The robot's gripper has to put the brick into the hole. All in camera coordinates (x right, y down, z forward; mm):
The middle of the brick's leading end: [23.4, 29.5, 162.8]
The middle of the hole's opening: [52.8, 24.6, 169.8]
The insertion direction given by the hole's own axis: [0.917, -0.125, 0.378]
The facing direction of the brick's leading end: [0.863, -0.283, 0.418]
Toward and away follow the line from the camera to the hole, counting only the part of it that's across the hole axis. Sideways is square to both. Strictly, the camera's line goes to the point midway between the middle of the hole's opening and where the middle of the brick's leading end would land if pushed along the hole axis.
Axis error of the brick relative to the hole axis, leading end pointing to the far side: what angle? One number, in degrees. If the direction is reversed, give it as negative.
0.7

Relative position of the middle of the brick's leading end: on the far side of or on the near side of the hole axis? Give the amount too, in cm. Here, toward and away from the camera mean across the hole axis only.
0.48 cm to the far side

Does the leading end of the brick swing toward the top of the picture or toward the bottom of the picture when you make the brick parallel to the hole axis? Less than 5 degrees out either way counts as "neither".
down
